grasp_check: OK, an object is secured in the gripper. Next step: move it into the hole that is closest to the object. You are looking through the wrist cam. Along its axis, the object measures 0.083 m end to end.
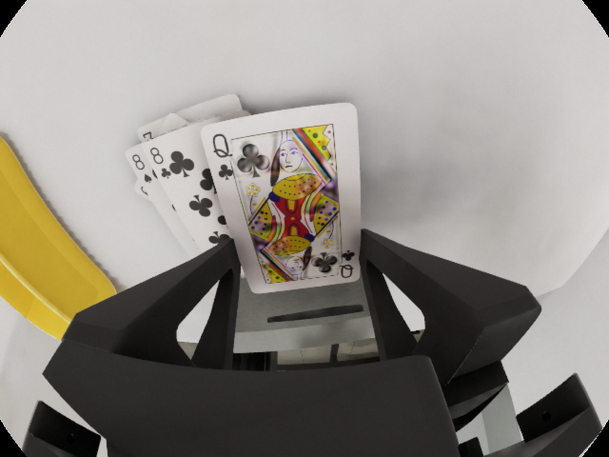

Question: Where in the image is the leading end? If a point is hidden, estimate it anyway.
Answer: [305, 288]
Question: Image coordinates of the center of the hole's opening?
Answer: [314, 313]
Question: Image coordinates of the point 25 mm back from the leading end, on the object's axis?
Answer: [298, 249]
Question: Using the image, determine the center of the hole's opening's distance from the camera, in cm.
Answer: 15.6 cm
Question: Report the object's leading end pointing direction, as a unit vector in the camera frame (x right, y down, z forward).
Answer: [0.13, 0.82, 0.56]
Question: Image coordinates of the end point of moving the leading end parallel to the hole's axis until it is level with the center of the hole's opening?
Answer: [314, 317]
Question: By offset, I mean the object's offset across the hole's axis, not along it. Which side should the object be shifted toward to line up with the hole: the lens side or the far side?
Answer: the far side
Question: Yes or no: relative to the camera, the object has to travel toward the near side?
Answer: No
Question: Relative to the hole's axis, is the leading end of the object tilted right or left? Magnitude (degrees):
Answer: 4.1° left
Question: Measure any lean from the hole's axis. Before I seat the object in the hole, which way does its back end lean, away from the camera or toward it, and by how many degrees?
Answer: Away from the camera, by 8.7 degrees.
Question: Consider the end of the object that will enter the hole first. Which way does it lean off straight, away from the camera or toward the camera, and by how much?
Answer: Toward the camera, 8.7°
